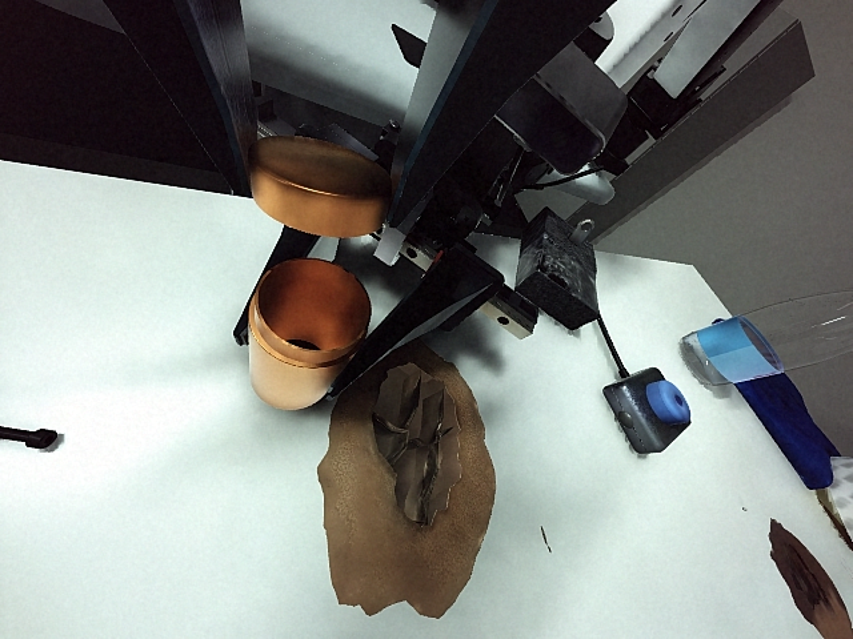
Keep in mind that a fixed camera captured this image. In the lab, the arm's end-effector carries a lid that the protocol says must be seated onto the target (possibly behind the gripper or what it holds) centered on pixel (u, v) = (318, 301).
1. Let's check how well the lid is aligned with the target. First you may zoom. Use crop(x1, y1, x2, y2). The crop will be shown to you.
crop(120, 50, 460, 390)
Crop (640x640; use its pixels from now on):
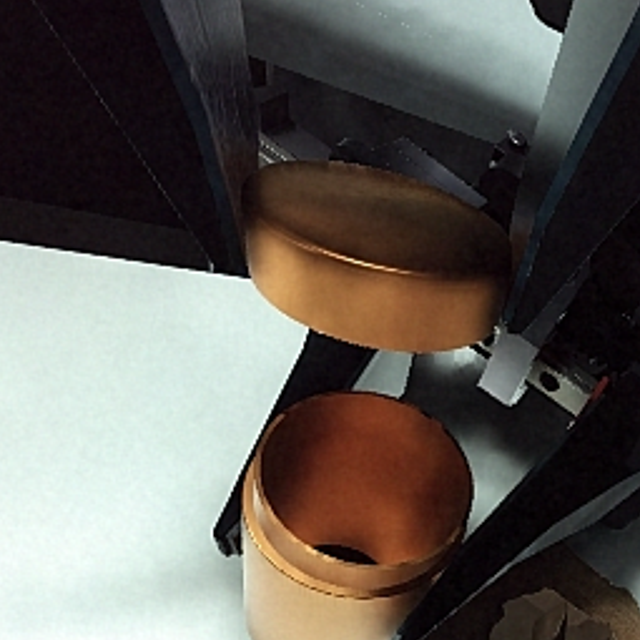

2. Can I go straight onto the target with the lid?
Not yet. Tilt the lid's upper end 9° to the right and 13° toward the viewer, pivoting on its bottom. Move the lid 5.5 mm to the right and 21.4 mm toward the viewer. Then push it straight on.
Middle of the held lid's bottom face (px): x=385, y=286
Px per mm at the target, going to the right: 7.3
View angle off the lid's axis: 64°
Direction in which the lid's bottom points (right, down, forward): [-0.31, 0.67, 0.67]

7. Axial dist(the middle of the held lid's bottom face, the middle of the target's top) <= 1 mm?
No
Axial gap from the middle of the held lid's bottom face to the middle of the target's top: 15.1 mm
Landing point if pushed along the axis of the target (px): x=367, y=357
